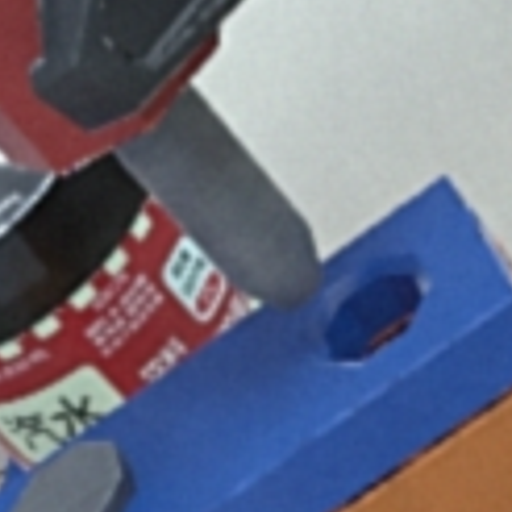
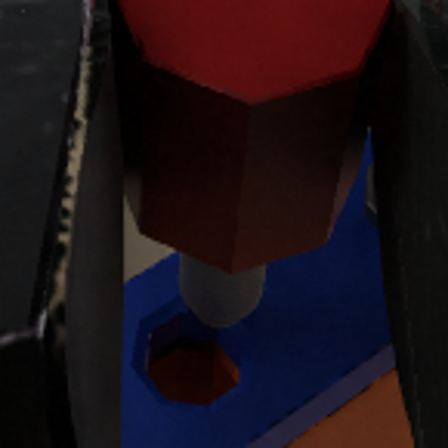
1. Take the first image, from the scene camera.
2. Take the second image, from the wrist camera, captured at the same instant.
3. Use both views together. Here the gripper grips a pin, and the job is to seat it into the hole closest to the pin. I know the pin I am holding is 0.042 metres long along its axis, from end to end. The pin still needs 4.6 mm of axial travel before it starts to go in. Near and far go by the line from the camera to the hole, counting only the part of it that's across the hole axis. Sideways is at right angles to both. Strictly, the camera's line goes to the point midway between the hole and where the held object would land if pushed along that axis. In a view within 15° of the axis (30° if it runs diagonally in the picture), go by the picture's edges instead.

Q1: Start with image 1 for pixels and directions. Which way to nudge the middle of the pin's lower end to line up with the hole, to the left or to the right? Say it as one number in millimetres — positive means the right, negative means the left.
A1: 3
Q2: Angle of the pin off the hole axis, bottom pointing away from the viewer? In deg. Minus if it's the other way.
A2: -0.9
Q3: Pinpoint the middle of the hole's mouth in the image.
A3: [365, 309]
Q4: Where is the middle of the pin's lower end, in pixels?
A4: [301, 292]
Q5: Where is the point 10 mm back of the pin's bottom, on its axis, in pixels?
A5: [220, 197]
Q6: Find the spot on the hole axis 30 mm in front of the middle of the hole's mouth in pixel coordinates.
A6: [118, 12]
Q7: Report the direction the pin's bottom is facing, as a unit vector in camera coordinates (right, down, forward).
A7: [0.56, 0.67, 0.49]
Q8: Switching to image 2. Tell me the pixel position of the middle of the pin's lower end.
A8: [218, 306]
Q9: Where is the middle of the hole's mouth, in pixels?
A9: [193, 352]
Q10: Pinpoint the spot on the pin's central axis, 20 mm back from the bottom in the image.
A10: [232, 175]
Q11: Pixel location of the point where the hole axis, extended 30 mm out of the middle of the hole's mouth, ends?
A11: [206, 151]
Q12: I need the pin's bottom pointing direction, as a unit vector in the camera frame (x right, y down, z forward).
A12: [-0.01, 0.70, 0.72]
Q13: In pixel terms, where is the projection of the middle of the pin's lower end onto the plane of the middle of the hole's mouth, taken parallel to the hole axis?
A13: [216, 332]
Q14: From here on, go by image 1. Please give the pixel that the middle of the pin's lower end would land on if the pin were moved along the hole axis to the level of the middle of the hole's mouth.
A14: [336, 333]
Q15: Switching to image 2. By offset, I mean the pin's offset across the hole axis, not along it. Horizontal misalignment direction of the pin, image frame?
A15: right
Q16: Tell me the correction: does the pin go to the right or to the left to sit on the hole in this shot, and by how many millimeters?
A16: To the left, 2 millimeters
